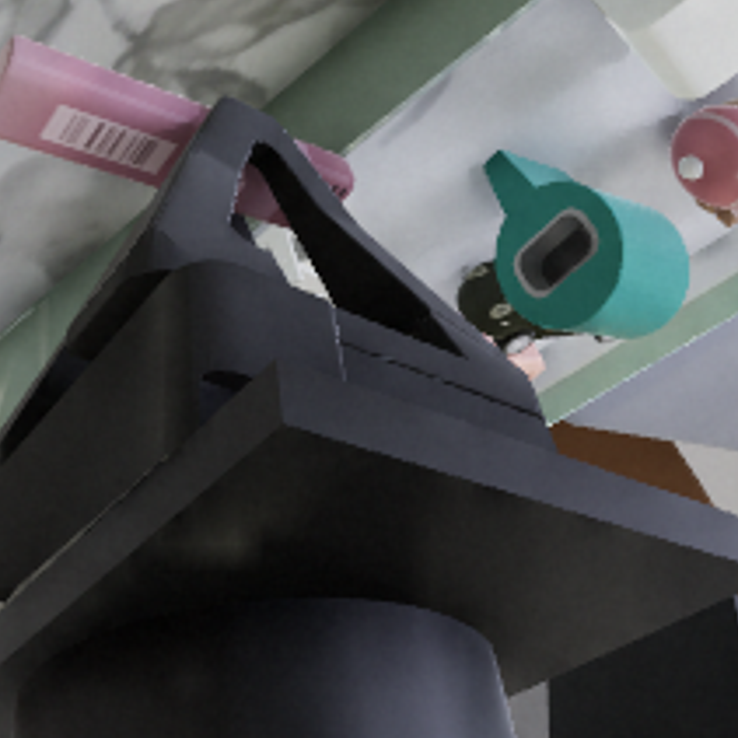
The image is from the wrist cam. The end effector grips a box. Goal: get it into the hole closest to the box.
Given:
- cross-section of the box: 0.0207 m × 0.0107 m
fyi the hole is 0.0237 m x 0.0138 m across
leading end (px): (331, 198)
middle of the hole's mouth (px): (554, 253)
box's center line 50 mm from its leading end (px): (136, 132)
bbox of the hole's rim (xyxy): [519, 215, 591, 291]
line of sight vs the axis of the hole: 34.7 deg
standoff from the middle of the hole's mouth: 82.4 mm
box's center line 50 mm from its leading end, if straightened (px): (139, 152)
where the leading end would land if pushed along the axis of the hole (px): (546, 250)

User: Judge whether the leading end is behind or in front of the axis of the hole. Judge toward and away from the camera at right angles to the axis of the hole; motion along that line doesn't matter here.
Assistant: behind

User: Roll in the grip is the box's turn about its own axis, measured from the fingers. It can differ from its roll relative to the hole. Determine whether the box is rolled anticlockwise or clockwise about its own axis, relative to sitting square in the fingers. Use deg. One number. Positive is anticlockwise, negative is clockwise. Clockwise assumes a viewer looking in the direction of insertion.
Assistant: -0.2

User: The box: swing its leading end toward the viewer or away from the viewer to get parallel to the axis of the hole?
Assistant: away

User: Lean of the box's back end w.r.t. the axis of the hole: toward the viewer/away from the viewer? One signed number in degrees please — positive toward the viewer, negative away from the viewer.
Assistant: -4.7

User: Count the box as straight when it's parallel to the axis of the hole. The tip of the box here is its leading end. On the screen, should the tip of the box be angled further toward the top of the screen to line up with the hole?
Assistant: Yes

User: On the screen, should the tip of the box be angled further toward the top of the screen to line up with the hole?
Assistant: Yes

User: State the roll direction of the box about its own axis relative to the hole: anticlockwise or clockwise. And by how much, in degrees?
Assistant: clockwise, 2.3 deg
